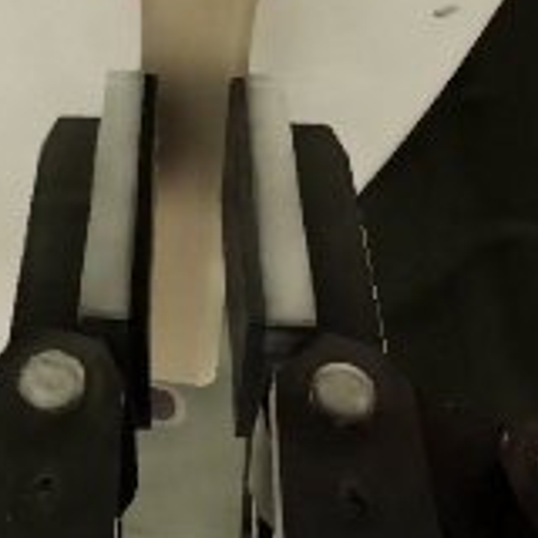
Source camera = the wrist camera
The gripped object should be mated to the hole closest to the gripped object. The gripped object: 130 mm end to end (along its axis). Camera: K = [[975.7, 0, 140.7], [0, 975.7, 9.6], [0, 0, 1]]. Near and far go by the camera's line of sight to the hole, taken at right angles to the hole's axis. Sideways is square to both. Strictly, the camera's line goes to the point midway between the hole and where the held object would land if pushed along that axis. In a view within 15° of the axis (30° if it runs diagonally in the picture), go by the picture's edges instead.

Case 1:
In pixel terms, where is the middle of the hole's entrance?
x=137, y=398
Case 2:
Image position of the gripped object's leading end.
x=172, y=372
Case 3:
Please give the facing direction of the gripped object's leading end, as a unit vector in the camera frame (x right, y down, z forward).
[-0.01, 0.77, 0.63]
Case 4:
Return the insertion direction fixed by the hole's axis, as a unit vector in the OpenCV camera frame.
[-0.24, 0.73, 0.63]
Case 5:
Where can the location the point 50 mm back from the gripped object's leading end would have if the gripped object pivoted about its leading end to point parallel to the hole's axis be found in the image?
x=272, y=183
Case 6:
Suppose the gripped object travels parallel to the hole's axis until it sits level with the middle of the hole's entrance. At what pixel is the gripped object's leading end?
x=145, y=425
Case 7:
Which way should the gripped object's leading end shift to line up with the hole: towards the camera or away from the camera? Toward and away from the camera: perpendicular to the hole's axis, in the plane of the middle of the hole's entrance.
Away
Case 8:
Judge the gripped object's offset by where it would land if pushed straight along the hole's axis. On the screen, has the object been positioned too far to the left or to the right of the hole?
It has been positioned too far to the right.
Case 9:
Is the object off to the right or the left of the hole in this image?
The right
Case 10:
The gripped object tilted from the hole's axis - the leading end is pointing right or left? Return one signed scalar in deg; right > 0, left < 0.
13
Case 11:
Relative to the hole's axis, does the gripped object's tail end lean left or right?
Left
